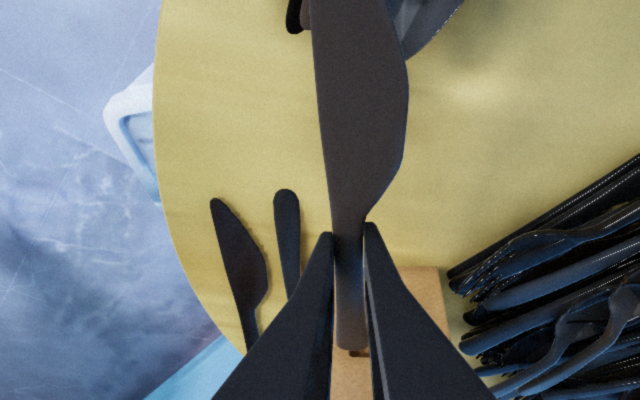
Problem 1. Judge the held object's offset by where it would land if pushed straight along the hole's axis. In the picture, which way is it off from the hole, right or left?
left
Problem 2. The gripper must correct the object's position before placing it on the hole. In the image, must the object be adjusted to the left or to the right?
To the right
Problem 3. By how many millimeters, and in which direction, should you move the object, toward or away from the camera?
2 mm away from the camera
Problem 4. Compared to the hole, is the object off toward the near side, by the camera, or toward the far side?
Toward the near side, 2 mm.
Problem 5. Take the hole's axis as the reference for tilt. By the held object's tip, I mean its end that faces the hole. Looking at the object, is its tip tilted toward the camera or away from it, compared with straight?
away
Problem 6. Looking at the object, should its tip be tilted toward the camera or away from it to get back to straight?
toward
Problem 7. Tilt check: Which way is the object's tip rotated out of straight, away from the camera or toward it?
The tip is rotated 3° away from the camera.
